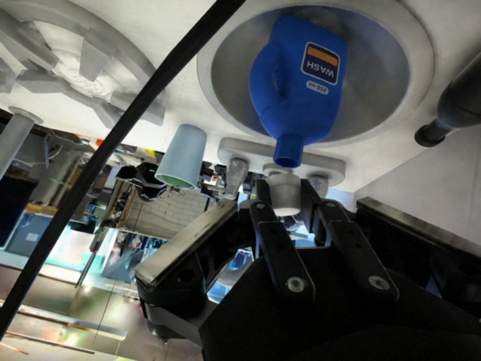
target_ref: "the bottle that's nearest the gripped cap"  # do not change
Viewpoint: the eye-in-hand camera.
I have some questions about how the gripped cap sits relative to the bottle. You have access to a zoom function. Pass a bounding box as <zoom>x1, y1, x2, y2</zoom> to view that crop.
<zoom>230, 120, 330, 220</zoom>
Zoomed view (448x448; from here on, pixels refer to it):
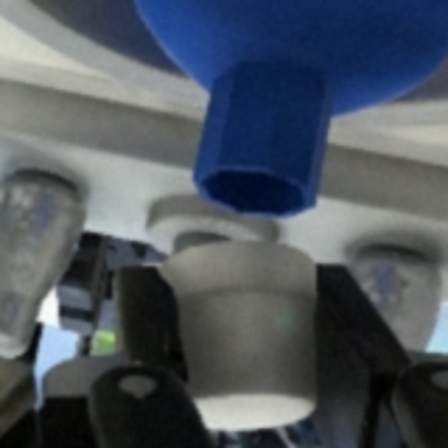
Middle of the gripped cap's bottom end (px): (233, 272)
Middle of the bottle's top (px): (253, 193)
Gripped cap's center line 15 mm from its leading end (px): (240, 362)
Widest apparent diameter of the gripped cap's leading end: 163 px
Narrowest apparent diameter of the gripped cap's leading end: 62 px
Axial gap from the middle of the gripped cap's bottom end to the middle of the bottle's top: 14.2 mm
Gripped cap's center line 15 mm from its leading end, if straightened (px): (216, 362)
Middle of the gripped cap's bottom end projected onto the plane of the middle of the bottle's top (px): (249, 191)
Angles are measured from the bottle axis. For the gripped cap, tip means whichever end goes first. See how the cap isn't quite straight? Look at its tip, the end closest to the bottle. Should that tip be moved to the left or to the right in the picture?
Right
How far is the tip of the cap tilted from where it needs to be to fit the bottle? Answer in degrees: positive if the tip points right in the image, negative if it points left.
-14°
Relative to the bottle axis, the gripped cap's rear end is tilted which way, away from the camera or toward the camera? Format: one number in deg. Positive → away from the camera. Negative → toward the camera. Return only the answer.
-4
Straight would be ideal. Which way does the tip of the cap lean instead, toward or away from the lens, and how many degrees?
Away from the lens, 4°
